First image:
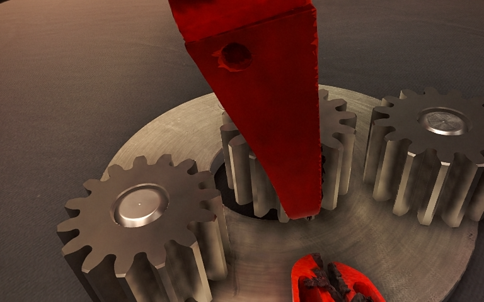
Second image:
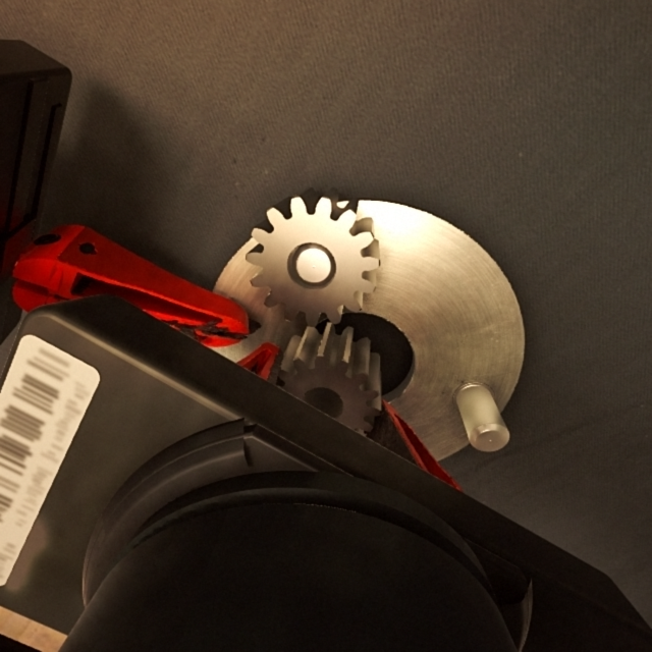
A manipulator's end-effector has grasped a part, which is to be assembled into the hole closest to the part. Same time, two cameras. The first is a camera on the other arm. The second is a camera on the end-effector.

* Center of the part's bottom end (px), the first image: [287, 176]
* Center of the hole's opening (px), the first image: [273, 168]
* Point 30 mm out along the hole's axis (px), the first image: [270, 101]
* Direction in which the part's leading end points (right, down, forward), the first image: [0.08, 0.76, 0.64]
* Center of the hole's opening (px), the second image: [355, 364]
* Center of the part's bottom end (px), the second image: [331, 366]
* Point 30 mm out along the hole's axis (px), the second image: [352, 410]
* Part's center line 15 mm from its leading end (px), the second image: [326, 387]
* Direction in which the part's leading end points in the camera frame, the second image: [0.14, -0.44, 0.88]
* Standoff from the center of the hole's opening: 4.3 mm
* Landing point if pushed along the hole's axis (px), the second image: [332, 361]
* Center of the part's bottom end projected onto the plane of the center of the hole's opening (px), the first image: [287, 185]
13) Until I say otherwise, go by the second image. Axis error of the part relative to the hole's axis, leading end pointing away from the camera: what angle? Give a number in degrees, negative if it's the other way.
0
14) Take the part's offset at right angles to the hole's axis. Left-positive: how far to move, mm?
-10.4 mm
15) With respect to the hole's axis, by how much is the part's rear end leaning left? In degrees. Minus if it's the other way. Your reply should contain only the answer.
+1
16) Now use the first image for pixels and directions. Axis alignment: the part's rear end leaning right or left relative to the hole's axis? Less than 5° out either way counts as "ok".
ok
